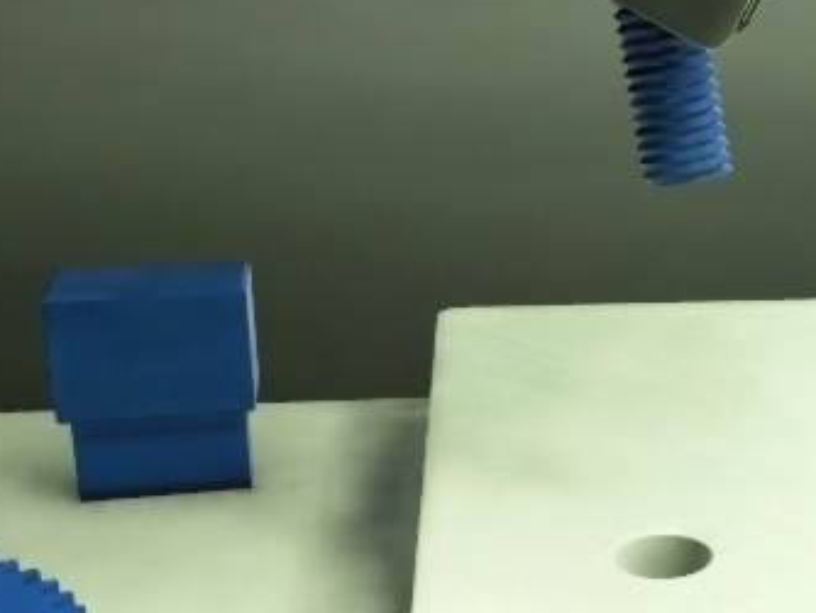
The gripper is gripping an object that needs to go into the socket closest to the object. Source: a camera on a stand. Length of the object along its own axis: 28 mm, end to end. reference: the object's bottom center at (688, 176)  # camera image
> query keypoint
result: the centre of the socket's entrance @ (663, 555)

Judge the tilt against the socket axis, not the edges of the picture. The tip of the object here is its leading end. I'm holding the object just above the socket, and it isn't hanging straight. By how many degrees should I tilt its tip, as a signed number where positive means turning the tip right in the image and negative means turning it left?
-10°
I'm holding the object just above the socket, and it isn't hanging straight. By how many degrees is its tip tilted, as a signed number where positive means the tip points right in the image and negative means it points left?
10°
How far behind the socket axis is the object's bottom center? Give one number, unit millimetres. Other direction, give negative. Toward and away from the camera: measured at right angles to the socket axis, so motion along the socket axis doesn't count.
3.3
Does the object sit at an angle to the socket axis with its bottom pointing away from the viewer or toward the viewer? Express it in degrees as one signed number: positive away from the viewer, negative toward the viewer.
-4
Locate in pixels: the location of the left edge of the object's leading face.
(642, 182)
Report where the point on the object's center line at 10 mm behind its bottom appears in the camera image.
(669, 63)
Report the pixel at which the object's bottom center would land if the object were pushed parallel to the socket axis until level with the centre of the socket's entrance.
(685, 539)
